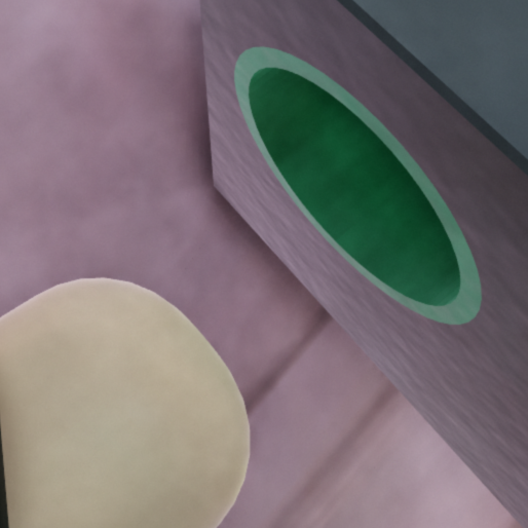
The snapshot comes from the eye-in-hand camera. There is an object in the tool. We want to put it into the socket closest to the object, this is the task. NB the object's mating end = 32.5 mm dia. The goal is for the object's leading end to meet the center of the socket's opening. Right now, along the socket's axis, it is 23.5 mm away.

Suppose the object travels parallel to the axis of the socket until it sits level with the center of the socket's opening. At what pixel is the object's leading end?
(359, 214)

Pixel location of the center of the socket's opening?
(345, 189)

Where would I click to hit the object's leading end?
(203, 340)

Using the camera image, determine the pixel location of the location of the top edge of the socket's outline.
(250, 79)

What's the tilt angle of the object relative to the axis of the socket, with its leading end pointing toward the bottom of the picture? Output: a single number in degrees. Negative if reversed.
-1

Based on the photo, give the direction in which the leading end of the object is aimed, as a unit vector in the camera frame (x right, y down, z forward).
[0.77, -0.62, 0.14]

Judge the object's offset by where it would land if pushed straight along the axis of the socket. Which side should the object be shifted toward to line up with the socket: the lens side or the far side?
the lens side

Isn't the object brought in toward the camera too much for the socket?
No

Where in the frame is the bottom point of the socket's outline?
(444, 305)

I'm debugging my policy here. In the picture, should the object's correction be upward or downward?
Upward

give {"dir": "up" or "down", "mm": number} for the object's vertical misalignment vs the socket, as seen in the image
{"dir": "down", "mm": 3.2}

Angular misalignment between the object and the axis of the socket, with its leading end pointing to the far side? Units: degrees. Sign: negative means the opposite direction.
1

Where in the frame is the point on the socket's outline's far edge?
(313, 217)

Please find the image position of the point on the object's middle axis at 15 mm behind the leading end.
(100, 427)
